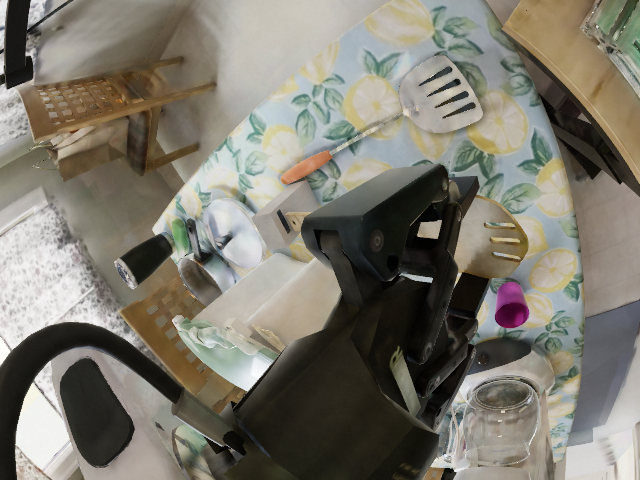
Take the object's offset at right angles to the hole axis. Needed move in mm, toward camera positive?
7.6 mm
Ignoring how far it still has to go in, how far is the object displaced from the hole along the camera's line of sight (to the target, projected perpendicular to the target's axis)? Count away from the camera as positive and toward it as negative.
+7.6 mm
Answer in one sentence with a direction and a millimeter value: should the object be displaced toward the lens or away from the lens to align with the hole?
It should be displaced 7.6 mm toward the lens.
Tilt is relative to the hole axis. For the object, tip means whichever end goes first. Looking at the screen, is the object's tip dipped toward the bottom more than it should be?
No
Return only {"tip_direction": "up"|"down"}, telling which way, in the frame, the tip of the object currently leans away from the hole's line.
{"tip_direction": "up"}
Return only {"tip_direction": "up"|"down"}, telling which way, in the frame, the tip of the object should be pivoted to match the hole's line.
{"tip_direction": "down"}
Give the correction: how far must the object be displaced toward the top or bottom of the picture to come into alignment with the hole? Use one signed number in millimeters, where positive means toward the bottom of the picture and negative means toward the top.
-1.9 mm
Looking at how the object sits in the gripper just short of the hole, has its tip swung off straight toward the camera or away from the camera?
Its tip has swung 26° away from the camera.
